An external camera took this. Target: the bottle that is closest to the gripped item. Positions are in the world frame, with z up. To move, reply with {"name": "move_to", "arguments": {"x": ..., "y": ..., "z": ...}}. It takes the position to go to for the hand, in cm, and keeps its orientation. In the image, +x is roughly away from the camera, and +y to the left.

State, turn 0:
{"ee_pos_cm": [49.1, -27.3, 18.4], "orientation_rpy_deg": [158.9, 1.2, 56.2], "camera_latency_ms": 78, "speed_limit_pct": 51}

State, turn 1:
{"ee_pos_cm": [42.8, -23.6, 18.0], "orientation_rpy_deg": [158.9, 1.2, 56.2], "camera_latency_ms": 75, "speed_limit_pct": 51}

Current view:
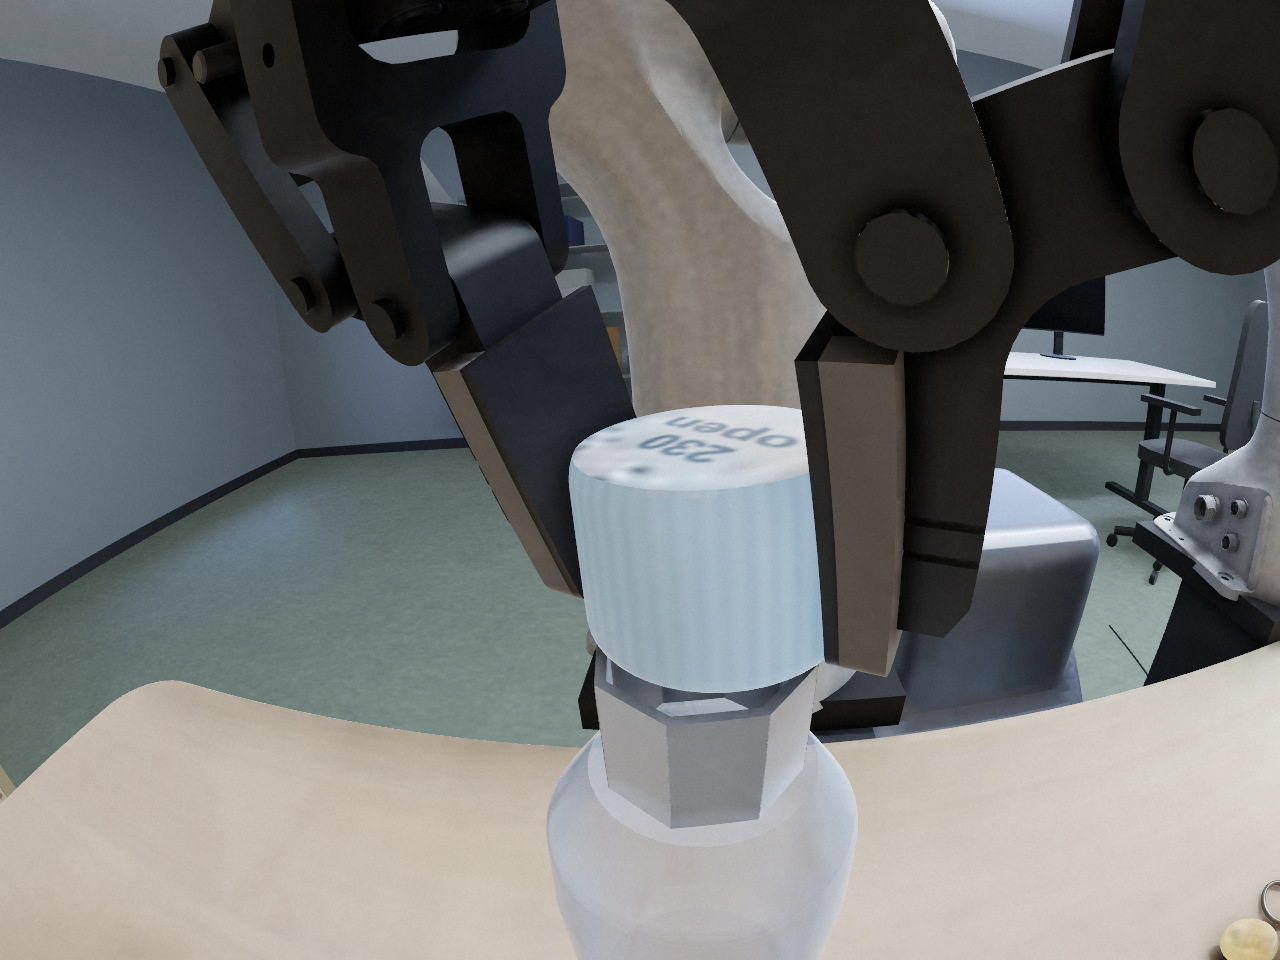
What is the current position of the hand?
[42.8, -23.6, 18.0]

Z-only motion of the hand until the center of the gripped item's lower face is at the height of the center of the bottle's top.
{"name": "move_to", "arguments": {"x": 42.8, "y": -23.6, "z": 17.6}}

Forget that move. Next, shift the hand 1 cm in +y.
{"name": "move_to", "arguments": {"x": 42.8, "y": -22.6, "z": 18.0}}
